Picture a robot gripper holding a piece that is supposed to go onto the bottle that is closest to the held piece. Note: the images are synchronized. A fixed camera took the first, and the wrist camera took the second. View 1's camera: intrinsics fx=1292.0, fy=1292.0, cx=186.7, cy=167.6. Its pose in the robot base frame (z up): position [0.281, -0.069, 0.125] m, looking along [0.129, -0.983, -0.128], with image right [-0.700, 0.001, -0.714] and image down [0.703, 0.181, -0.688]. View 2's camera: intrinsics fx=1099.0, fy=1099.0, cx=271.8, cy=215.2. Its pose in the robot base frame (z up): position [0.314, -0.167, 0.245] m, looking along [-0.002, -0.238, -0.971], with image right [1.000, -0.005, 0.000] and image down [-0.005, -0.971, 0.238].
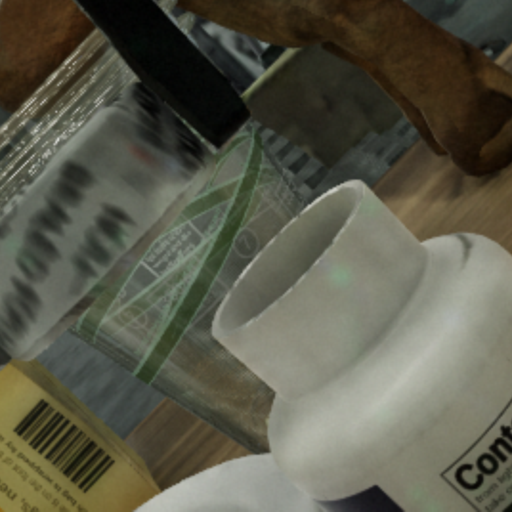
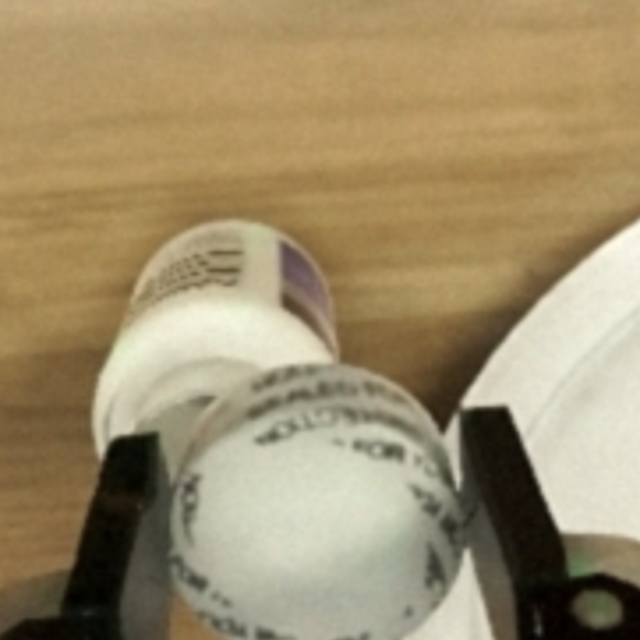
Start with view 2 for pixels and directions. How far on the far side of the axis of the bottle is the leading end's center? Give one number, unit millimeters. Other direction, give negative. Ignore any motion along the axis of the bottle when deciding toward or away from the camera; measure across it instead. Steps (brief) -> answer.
View 2: leading end at (313,477), bottle at (214,477)
View 1: leading end at (122,264), bottle at (286,256)
Let g be the gap along the axis, d the offset away from view 2's camera, and s the offset to the right in view 2
s ≈ 15.1 mm
In view 2 it looks -1.4 mm out along the axis: 0.46 g + 0.88 d - 0.08 s = -1.4
In view 1 it looks 15.4 mm out along the axis: 0.97 g + 0.23 d + 0.04 s = 15.4
Solving: g = 17.5 mm, d = -9.4 mm
So: -9.4
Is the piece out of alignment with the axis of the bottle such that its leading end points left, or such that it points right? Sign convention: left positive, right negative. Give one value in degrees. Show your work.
Leading end at (313,477)
10 mm back along its center line: (315,518)
If it were straight, that would be at (315,512)
The difference has a component of 0.2 px right
At about 7.36 px/mm, that's 0.2 / 7.36 = 0.0 mm
Its rear end leans asin(0.0 / 10) = 0° that way
So: 0
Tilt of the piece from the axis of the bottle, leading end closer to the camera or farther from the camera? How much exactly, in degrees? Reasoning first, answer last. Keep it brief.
If it were straight, the piece would be seen about 27° from end-on
It's seen about 33° from end-on
Its rear end leans 33 - 27 = 6° farther from the camera, so its leading end points closer to the camera
So: Closer, 6 deg
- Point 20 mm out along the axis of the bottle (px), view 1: (187,161)
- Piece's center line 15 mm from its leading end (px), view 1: (45,187)
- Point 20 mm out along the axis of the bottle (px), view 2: (206,542)
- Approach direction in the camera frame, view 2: [0.00, -0.24, 0.97]
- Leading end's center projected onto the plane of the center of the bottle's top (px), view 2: (309,426)
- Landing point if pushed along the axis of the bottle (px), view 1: (212,348)
